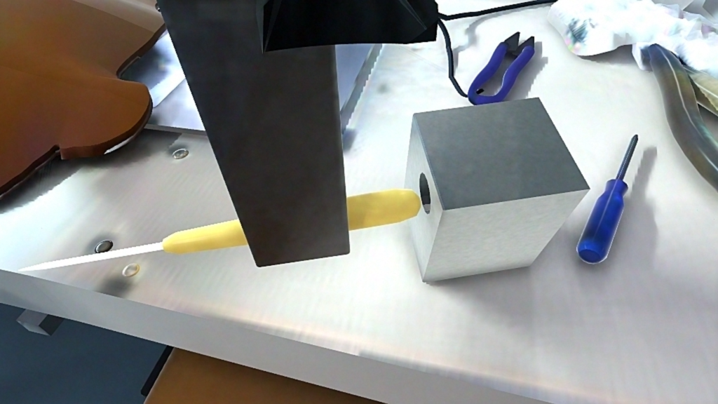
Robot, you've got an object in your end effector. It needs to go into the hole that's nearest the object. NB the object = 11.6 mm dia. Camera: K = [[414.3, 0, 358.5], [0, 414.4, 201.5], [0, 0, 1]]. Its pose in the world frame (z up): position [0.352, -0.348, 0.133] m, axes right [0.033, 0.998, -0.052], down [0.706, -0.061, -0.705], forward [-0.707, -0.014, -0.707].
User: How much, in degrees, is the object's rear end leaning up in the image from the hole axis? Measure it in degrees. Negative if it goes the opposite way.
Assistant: -1.6
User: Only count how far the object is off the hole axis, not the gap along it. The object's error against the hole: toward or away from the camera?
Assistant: Toward
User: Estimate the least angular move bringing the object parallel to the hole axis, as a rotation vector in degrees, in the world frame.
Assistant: [-2, 0, -1]
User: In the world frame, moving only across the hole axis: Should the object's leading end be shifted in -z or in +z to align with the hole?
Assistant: -z
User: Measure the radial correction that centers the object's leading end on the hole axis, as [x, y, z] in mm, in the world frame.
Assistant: [-5.0, -0.6, -1.6]
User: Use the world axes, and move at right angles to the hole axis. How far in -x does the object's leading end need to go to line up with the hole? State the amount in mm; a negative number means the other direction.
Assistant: +5
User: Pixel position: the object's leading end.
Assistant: x=419, y=201
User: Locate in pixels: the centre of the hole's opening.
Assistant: x=424, y=193
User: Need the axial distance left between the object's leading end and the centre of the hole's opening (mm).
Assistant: 3
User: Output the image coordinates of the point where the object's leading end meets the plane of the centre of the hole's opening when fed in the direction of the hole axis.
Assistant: x=429, y=200
